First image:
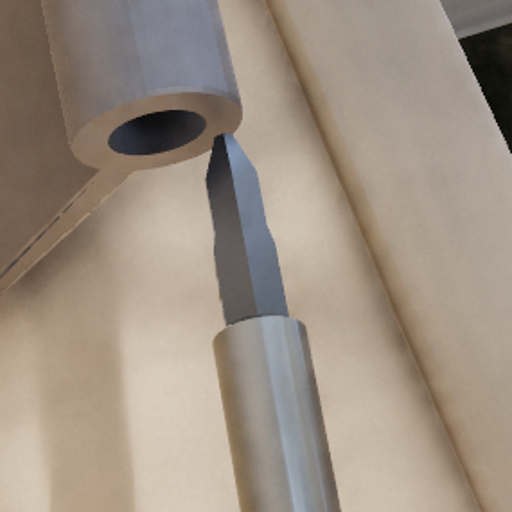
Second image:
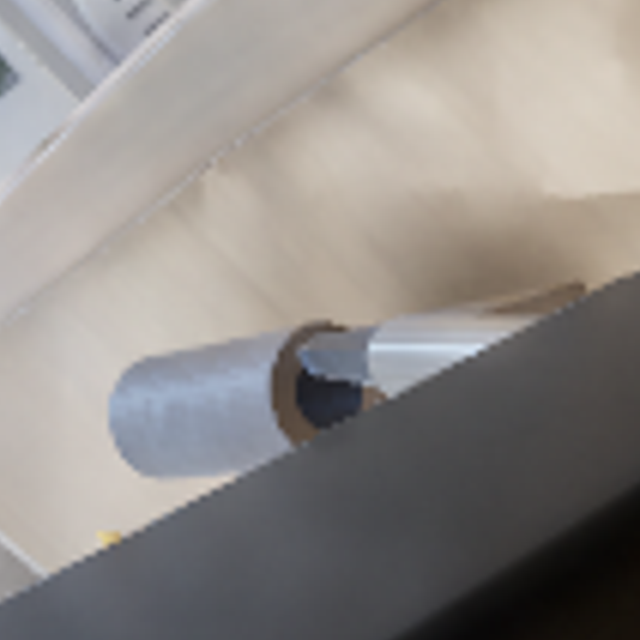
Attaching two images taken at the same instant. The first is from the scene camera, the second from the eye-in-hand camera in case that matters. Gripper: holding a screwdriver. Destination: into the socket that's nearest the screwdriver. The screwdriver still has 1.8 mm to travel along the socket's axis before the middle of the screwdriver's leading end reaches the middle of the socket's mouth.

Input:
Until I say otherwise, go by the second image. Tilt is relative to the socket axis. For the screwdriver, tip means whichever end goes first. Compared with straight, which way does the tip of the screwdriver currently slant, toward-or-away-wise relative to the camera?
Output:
Away from the camera

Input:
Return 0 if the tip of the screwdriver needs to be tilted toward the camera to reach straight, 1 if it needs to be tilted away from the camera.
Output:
0

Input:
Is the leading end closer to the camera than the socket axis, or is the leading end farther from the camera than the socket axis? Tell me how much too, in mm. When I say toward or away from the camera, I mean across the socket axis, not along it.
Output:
3.8 mm closer

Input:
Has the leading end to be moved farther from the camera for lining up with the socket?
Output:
yes

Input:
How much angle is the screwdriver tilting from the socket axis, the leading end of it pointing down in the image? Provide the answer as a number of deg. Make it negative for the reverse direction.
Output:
-6

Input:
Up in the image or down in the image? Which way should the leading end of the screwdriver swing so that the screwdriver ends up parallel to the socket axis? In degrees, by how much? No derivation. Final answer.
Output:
6 degrees down
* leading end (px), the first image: (223, 138)
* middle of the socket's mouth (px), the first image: (157, 133)
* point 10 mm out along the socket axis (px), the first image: (177, 226)
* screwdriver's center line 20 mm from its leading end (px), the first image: (256, 321)
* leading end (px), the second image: (304, 354)
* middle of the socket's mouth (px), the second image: (329, 392)
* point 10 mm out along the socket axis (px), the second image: (374, 385)
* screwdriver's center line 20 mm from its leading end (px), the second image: (393, 357)
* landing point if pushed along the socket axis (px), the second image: (296, 356)
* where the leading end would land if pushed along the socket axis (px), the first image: (219, 121)
